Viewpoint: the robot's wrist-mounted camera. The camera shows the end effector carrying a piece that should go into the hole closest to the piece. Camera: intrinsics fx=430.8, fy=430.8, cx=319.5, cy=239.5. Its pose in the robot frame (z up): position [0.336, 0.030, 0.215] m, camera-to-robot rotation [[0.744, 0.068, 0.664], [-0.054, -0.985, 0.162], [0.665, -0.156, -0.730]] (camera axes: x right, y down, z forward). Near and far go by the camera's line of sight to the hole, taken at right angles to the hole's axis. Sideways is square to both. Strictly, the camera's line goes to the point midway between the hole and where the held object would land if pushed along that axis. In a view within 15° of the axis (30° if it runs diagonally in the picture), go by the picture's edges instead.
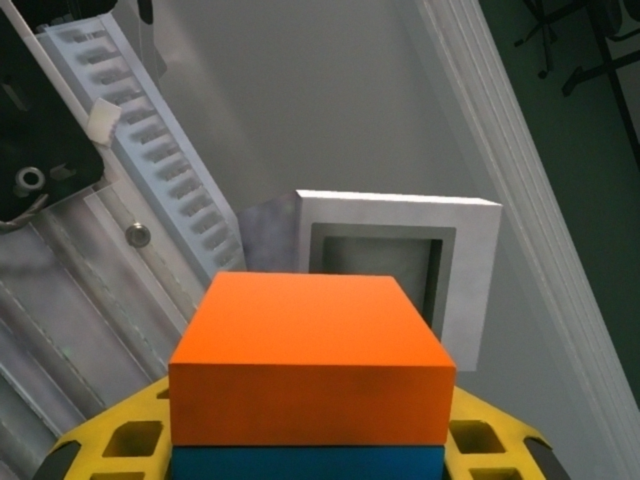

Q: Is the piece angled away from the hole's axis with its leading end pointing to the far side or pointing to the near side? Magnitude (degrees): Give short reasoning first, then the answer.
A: Leading end at (303, 353)
50 mm back along its center line: (308, 465)
If it were straight, that would be at (328, 464)
The difference has a component of 7.4 px to the near side
At about 3.8 px/mm, that's 7.4 / 3.8 = 1.9 mm
Its back end leans asin(1.9 / 50) = 2° that way, so its leading end points to the far side
Final answer: Far side, 2 degrees

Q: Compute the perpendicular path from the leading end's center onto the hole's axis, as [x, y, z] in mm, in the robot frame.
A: [36.2, -3.5, 22.4]

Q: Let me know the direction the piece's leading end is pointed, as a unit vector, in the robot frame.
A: [0.58, 0.39, -0.71]

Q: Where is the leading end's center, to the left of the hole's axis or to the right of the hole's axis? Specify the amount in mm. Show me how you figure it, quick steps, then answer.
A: Leading end at (303, 353), hole at (379, 295)
Gap along the axis ≈ 56.9 mm
Pushed straight in, it lands at (289, 292)
Its miss has a component of 78.5 px left
Scale that way ≈ 2.15 px/mm
Offset = 78.5 / 2.15 = 36.5 mm
Final answer: Left, 36.5 mm

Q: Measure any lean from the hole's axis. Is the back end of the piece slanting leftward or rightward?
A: It slants leftward.

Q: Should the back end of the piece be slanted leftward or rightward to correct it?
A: It should be slanted rightward.

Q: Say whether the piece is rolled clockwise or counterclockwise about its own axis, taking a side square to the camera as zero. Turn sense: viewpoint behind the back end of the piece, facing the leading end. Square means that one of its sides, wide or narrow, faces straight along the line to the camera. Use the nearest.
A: Clockwise

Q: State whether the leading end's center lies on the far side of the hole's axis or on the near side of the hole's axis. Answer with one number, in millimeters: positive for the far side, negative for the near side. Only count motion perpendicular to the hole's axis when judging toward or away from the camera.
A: -22.1

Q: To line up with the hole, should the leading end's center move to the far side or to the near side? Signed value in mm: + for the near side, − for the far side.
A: -22.1

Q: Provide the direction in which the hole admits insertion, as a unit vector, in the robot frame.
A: [0.51, 0.40, -0.76]
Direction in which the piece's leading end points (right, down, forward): [-0.06, -0.24, 0.97]
